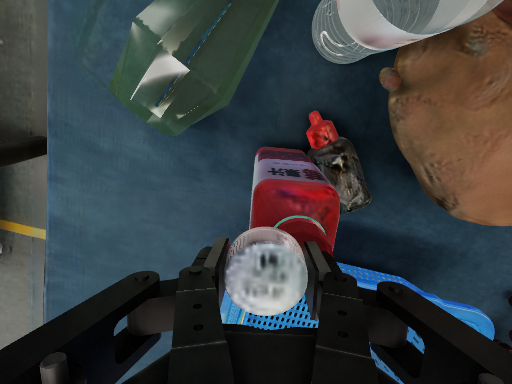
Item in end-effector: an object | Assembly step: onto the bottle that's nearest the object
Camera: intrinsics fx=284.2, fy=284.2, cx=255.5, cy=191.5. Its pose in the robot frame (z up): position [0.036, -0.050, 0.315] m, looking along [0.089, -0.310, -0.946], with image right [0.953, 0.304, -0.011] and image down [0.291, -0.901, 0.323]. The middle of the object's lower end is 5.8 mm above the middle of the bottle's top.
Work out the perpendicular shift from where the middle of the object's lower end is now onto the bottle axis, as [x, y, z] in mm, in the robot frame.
[19.5, 4.3, 0.0]

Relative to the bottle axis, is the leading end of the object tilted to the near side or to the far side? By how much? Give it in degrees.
4° to the far side

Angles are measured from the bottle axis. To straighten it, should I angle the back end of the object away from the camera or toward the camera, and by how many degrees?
Away from the camera, 4 degrees

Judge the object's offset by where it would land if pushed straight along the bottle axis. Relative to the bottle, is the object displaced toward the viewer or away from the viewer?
Toward the viewer

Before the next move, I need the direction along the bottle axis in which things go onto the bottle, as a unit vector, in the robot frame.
[0.00, 0.00, -1.00]

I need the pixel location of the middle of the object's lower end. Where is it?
(265, 262)

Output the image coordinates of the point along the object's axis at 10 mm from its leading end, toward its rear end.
(265, 273)

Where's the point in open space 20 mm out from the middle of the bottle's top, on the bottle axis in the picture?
(307, 283)

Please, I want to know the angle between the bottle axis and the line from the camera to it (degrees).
33

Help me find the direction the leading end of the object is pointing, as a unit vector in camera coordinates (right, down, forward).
[0.02, -0.26, 0.97]

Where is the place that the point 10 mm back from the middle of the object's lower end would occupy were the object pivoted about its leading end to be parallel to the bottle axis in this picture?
(265, 274)
